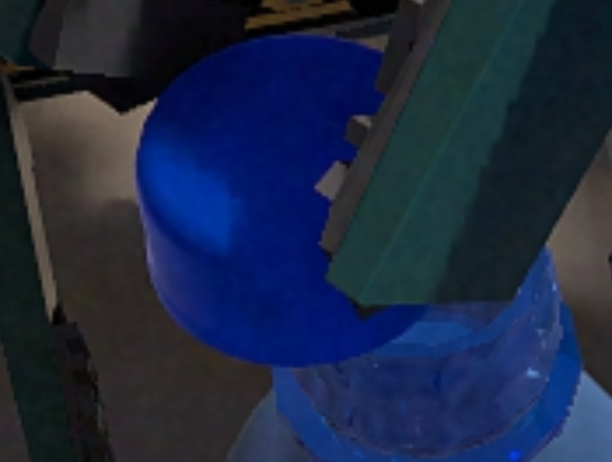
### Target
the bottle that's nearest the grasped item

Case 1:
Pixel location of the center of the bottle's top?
(418, 257)
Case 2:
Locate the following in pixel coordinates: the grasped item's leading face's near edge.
(313, 366)
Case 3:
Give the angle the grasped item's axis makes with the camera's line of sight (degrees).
41°
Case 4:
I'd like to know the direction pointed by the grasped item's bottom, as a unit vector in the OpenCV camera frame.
[0.06, 0.53, 0.84]
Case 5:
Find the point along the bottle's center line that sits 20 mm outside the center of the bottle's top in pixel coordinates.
(408, 105)
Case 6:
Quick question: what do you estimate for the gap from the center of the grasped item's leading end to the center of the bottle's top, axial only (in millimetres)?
2 mm
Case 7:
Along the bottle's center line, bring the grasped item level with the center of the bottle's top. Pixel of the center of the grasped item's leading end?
(305, 256)
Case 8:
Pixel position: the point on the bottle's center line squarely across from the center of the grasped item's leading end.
(417, 243)
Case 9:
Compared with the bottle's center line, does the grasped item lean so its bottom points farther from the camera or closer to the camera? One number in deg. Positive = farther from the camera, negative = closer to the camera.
0
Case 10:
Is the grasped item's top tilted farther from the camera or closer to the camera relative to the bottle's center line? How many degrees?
0°
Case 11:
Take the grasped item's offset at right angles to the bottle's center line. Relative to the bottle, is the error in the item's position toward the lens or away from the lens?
Away from the lens
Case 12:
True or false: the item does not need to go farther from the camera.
True
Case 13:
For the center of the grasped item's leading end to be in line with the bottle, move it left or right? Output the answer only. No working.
Right
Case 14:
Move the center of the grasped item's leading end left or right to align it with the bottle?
Right
